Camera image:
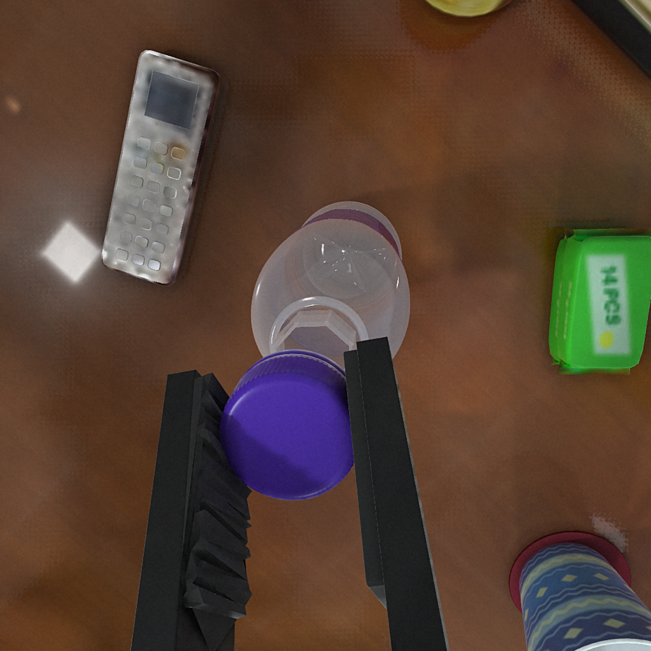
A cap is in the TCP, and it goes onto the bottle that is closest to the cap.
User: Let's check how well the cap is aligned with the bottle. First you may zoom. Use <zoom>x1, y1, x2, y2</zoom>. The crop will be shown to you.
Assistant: <zoom>180, 250, 450, 520</zoom>
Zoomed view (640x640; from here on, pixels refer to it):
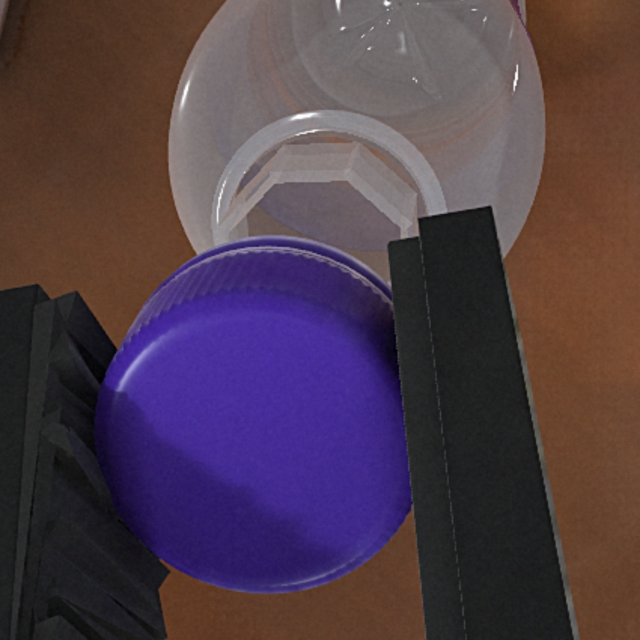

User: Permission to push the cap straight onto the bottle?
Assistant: Not yet. Move the cap 2 mm nearer to the camera. Then slide it straight on.
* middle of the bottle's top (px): (315, 265)
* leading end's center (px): (278, 375)
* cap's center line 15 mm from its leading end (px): (258, 445)
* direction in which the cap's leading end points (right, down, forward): [0.07, -0.28, 0.96]
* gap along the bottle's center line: 28 mm
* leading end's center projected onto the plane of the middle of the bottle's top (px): (309, 282)
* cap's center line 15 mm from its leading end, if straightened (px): (256, 443)
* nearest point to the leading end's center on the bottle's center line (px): (286, 355)
